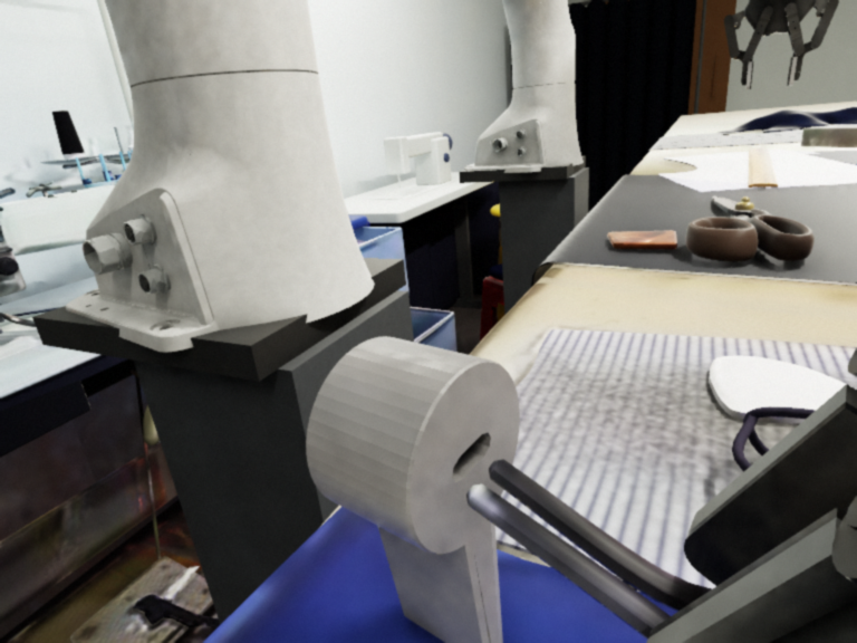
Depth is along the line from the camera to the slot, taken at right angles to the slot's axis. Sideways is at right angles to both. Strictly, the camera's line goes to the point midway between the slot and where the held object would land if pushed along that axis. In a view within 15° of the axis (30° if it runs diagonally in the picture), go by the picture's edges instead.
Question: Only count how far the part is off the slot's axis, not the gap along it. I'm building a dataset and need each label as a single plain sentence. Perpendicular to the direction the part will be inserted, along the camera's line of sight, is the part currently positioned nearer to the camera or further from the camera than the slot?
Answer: It is positioned nearer to the camera.

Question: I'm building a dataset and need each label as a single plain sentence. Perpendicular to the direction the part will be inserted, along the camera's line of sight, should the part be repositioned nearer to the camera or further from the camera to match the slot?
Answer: It should be repositioned further from the camera.

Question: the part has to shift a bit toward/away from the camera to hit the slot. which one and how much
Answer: away, 3.2 mm

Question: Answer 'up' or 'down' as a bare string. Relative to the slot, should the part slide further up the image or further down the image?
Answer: up

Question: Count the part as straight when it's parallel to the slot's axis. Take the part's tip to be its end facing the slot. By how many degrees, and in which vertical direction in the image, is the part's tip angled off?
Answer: 15° up

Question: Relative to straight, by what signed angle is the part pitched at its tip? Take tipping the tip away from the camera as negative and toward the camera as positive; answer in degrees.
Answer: +14°

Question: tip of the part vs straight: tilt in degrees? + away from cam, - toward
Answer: -14°

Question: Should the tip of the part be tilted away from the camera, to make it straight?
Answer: Yes
